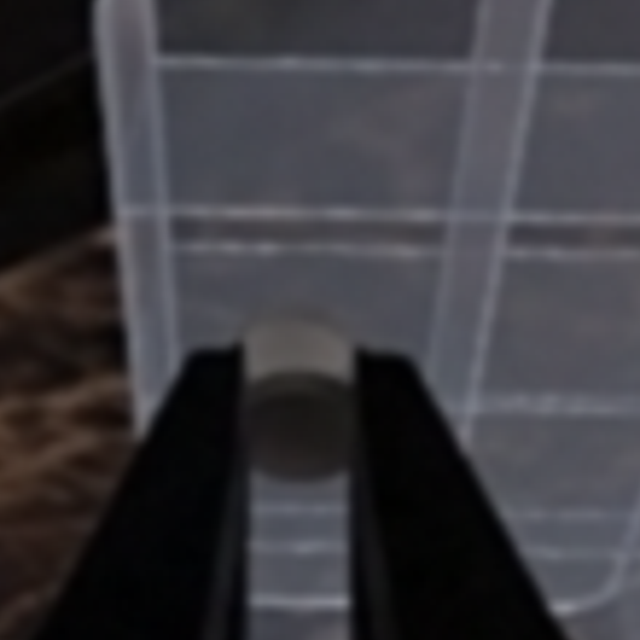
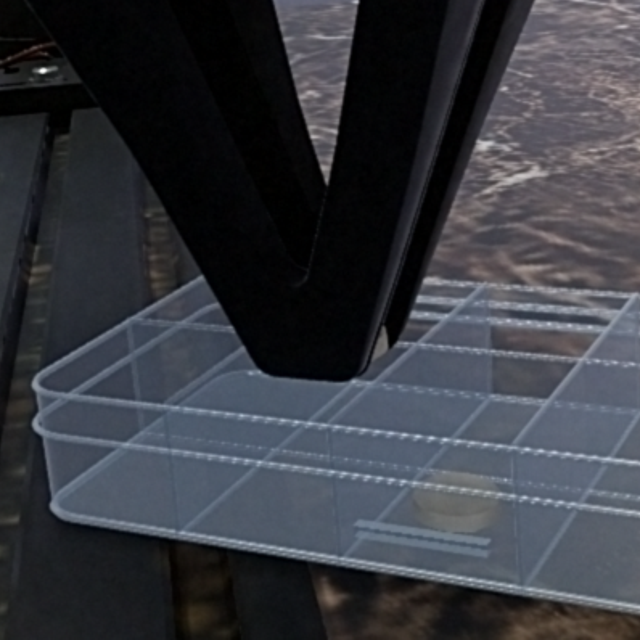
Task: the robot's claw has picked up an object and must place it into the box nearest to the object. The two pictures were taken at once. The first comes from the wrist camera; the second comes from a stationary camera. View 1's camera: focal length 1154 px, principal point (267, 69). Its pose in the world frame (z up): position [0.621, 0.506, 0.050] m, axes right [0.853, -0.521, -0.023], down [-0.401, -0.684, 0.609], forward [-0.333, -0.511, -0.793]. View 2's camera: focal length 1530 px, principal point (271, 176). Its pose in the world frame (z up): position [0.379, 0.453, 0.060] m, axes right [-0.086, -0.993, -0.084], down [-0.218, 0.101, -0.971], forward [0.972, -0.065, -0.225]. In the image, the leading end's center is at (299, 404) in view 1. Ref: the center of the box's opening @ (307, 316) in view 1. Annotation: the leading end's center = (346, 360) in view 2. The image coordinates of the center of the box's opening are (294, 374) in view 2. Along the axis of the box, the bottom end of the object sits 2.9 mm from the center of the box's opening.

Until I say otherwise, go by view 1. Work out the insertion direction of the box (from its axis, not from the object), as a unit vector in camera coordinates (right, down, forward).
[0.02, -0.61, 0.79]
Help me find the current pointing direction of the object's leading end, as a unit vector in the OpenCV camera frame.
[0.04, -0.55, 0.83]
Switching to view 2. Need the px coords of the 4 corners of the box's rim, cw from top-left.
(167, 404), (266, 333), (413, 345), (327, 422)
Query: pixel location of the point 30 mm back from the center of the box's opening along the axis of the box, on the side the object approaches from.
(277, 167)
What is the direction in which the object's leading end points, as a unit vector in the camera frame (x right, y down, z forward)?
[0.15, 0.97, 0.20]
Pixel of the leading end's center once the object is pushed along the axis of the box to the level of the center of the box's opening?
(347, 380)
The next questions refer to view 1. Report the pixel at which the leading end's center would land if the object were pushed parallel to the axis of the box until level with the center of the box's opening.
(299, 377)
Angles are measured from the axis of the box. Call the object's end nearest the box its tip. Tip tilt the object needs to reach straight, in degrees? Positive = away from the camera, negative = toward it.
-4°
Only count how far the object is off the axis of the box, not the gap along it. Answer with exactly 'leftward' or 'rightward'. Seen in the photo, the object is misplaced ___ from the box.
leftward
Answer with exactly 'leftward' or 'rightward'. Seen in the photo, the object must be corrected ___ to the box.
rightward
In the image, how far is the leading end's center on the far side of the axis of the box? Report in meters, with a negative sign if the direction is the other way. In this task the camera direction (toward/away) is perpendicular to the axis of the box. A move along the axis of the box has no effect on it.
0.0084
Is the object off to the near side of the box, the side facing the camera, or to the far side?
far
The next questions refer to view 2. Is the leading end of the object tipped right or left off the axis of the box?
right
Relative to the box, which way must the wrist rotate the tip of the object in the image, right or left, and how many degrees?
Left, 4 degrees
